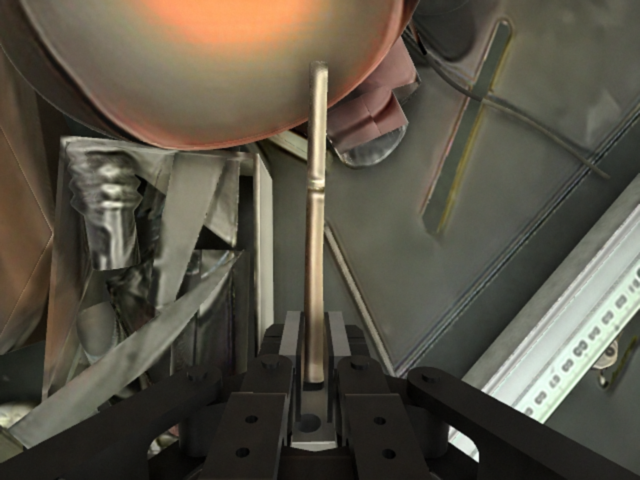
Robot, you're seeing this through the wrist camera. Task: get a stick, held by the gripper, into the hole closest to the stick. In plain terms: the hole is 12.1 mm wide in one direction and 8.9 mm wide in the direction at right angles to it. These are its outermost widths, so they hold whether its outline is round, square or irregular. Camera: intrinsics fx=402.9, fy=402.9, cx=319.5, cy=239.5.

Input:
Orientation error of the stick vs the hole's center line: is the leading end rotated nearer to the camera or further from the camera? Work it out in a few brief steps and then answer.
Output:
If it were straight, the stick would be seen about 54° from end-on
It's seen about 57° from end-on
Its tail end leans 57 - 54 = 3° further from the camera, so its leading end points nearer to the camera
Answer: nearer
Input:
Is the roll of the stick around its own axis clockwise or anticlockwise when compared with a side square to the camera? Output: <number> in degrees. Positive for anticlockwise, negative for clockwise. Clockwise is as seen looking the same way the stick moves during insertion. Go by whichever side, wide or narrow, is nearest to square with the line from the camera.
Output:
+1
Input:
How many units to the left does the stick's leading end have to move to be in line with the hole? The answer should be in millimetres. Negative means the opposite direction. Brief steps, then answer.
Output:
Leading end at [313, 379], hole at [308, 383]
Gap along the axis ≈ 0.4 mm
Pushed straight in, it lands at [313, 380]
Its miss has a component of 4.9 px to the right
Scale that way ≈ 2.57 px/mm
Offset = 4.9 / 2.57 = 1.9 mm
Answer: +1.9
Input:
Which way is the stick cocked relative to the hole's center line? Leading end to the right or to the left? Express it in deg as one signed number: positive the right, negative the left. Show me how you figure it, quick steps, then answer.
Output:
Leading end at [313, 379]
50 mm back along its center line: [315, 256]
If it were straight, that would be at [311, 258]
The difference has a component of 3.6 px to the right
At about 2.79 px/mm, that's 3.6 / 2.79 = 1.3 mm
Its tail end leans asin(1.3 / 50) = 1° that way, so its leading end points to the left
Answer: -1
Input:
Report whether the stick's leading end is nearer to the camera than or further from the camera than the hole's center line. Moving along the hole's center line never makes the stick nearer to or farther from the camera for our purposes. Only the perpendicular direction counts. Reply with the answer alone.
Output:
further
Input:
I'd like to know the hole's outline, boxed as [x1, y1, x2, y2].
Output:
[292, 376, 324, 391]
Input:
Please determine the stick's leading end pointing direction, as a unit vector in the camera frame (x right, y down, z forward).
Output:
[-0.02, 0.97, 0.24]
